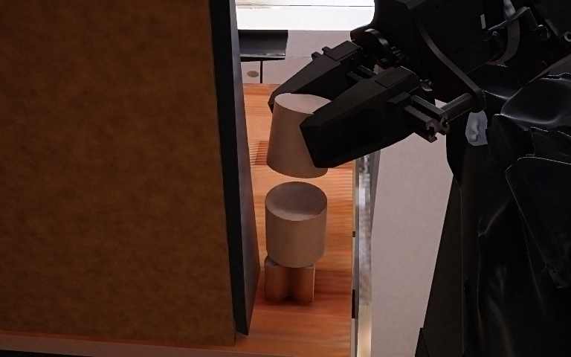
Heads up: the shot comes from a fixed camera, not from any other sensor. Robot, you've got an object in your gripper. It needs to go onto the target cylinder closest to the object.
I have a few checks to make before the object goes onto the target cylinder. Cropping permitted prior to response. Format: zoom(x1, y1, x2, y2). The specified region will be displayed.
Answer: zoom(210, 100, 410, 300)
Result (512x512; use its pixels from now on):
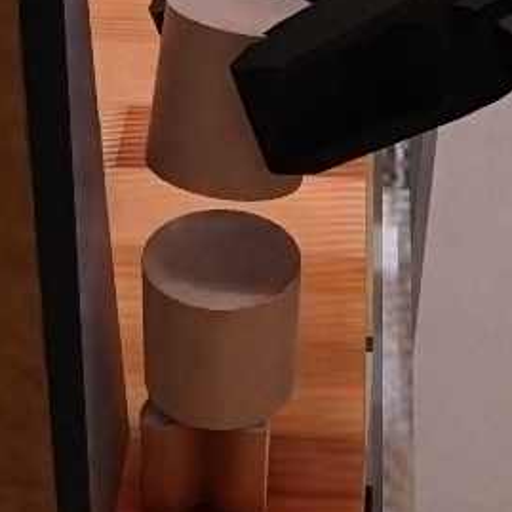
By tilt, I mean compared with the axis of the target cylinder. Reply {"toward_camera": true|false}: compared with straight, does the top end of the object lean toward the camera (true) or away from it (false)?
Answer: {"toward_camera": false}
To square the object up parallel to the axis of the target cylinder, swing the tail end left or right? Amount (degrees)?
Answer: Left, 7.7°
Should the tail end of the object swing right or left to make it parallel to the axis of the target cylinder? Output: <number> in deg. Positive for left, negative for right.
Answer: +7.7
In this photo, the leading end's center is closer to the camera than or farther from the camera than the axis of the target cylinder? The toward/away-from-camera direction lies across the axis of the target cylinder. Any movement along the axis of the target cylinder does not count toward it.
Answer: Farther
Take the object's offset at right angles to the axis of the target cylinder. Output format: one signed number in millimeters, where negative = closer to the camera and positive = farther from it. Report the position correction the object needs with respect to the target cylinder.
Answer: -5.6
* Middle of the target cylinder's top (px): (221, 256)
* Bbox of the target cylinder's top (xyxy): [141, 208, 302, 309]
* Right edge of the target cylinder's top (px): (302, 258)
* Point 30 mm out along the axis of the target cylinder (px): (223, 120)
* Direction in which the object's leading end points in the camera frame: [-0.14, 0.90, 0.41]
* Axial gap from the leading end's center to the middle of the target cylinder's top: 16.0 mm
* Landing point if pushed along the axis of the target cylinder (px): (222, 237)
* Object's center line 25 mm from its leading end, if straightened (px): (225, 48)
